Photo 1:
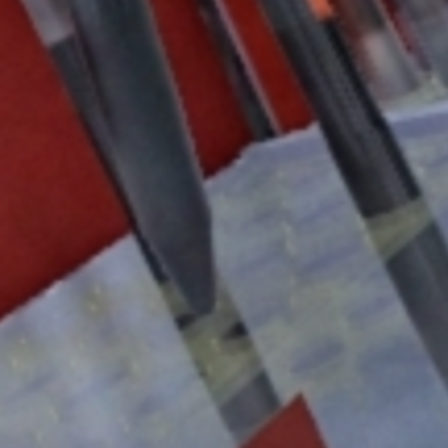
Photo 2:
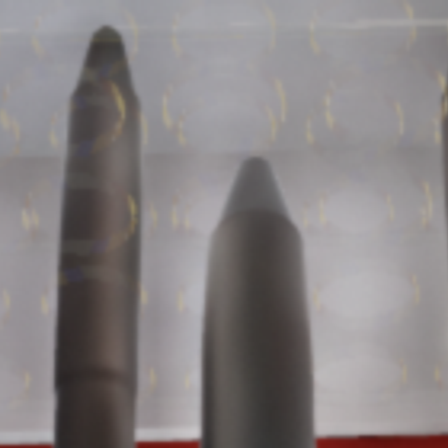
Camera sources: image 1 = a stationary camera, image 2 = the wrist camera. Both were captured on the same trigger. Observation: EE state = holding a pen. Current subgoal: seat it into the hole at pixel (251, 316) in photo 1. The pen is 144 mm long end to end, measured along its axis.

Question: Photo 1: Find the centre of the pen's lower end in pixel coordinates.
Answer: [205, 312]

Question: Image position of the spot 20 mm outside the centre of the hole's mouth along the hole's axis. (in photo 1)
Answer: [193, 185]

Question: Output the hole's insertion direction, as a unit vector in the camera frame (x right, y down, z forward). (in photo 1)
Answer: [0.41, 0.91, 0.07]

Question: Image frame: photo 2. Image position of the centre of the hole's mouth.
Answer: [224, 113]

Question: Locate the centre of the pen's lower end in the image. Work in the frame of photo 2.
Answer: [255, 164]

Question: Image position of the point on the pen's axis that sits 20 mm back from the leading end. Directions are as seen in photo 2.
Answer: [256, 294]

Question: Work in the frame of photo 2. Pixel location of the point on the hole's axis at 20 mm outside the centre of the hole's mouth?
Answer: [227, 265]

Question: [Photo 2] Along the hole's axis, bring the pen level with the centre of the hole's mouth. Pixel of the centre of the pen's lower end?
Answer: [254, 146]

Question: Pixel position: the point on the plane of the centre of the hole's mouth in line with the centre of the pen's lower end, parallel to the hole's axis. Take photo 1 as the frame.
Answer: [213, 328]

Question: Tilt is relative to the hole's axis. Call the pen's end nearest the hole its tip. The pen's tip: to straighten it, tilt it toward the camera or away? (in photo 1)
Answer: Toward, by 7°.

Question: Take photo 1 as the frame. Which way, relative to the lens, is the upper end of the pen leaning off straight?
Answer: Toward the lens

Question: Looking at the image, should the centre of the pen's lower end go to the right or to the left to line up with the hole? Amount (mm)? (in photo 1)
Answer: 5.6 mm right

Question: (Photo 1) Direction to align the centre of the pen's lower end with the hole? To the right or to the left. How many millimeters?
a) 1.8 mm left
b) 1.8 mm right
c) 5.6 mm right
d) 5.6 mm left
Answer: c

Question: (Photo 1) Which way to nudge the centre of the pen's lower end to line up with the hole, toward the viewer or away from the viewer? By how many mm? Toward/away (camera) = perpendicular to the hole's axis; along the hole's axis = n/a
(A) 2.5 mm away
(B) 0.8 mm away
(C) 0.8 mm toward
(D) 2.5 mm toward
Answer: D

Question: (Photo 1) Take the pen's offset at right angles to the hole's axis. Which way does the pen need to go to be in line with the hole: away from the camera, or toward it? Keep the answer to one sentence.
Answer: It needs to go toward the camera.

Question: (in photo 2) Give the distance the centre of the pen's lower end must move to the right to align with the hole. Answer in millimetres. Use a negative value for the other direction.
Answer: -3.1

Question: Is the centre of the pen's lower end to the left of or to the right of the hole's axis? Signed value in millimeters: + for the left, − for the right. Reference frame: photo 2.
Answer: -3.1
